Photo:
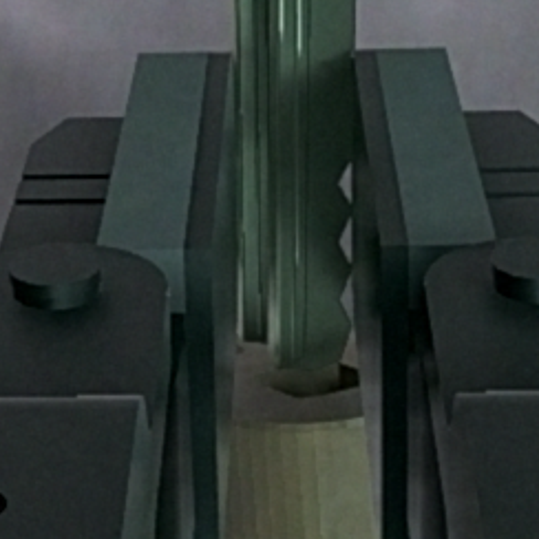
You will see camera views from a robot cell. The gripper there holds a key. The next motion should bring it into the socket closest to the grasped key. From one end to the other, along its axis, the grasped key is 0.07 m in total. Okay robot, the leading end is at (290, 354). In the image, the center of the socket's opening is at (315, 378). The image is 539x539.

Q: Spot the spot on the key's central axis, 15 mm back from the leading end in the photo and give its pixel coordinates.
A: (290, 185)

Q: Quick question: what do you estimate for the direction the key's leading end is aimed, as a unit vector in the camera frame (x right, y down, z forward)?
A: [0.01, 0.89, 0.45]

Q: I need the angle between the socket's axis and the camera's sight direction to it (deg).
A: 70

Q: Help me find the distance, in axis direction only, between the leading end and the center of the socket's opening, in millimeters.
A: 2

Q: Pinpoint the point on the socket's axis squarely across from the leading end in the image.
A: (313, 353)

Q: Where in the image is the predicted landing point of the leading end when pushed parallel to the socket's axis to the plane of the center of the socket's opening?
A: (292, 380)

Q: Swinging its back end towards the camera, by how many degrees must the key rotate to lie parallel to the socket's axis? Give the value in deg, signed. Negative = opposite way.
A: -15

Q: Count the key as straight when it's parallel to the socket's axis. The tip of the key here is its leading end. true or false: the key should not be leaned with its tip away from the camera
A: true

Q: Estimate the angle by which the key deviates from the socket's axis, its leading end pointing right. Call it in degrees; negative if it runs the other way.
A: -4

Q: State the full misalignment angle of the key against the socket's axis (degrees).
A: 15
